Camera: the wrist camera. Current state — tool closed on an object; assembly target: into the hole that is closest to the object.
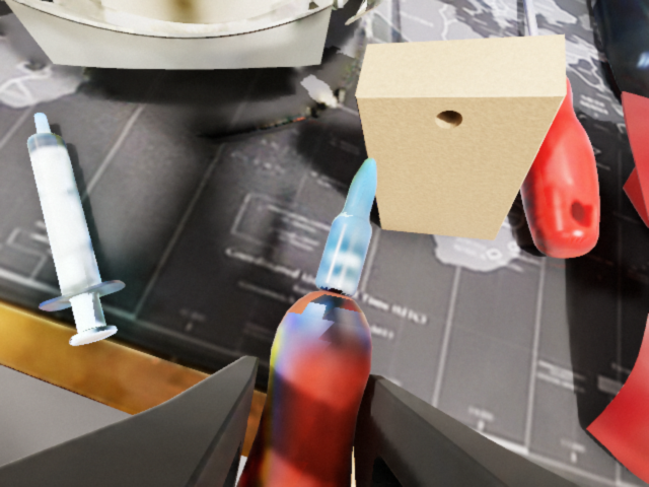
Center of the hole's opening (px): [448, 119]
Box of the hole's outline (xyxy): [435, 110, 462, 128]
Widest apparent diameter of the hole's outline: 28 px
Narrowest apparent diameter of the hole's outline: 18 px
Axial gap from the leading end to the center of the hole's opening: 20 mm
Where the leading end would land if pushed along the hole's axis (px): [385, 86]
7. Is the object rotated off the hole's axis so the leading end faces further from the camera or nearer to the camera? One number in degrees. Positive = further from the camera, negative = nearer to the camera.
-9
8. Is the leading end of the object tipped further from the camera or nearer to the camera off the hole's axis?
Nearer
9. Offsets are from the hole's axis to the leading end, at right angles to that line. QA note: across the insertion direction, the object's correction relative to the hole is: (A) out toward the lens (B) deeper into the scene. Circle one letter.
B
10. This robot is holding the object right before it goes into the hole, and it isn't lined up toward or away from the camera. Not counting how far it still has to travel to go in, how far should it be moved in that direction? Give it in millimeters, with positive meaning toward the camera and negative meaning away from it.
-9 mm
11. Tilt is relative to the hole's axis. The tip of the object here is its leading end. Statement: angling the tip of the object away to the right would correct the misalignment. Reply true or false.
false
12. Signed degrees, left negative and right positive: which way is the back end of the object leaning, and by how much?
-2°
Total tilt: 9°
